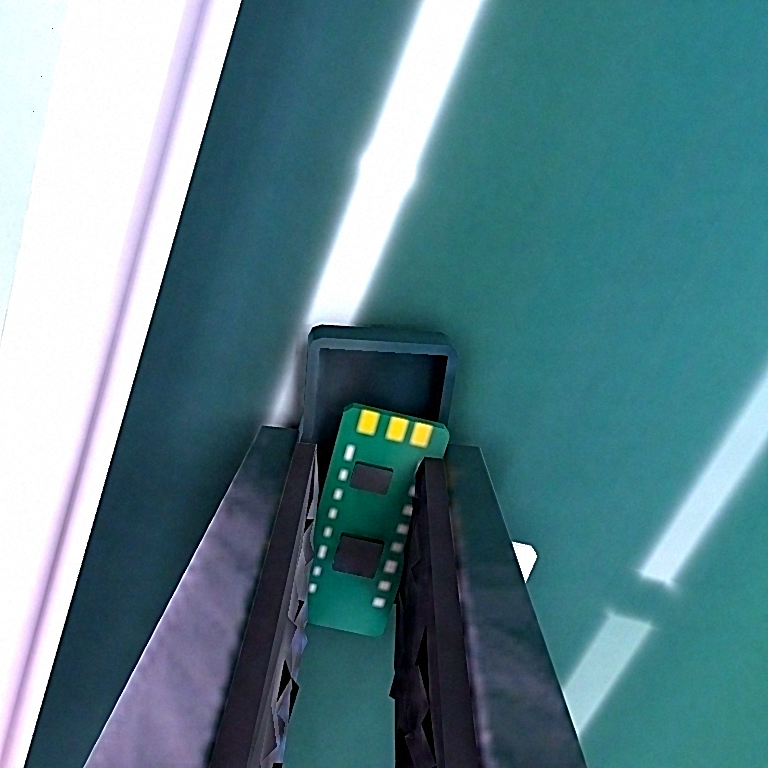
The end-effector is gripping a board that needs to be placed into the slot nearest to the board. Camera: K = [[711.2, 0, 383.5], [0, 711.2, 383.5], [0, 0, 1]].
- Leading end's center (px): (365, 524)
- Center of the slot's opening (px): (369, 483)
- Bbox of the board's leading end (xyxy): [290, 400, 451, 630]
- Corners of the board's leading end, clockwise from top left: (345, 400), (451, 425), (381, 630), (290, 611)
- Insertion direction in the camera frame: [-0.12, -0.42, 0.90]
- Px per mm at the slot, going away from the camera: 7.8
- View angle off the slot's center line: 33.0°
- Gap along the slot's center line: 1.3 mm
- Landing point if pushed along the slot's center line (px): (364, 517)
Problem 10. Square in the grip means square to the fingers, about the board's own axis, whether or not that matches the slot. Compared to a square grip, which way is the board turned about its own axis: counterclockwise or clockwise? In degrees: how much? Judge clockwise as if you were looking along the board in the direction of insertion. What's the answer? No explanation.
Clockwise, 8.3°
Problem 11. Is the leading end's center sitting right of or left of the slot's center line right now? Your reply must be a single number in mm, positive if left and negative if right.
1.2
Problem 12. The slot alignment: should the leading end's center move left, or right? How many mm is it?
Right, 1.2 mm
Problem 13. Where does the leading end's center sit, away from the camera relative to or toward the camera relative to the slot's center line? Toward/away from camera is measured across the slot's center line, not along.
Away
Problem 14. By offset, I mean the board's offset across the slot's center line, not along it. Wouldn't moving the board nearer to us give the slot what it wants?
Yes
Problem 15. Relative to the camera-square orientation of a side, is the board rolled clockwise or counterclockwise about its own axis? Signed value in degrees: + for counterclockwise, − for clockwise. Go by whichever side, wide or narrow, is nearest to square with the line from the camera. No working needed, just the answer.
-10.4
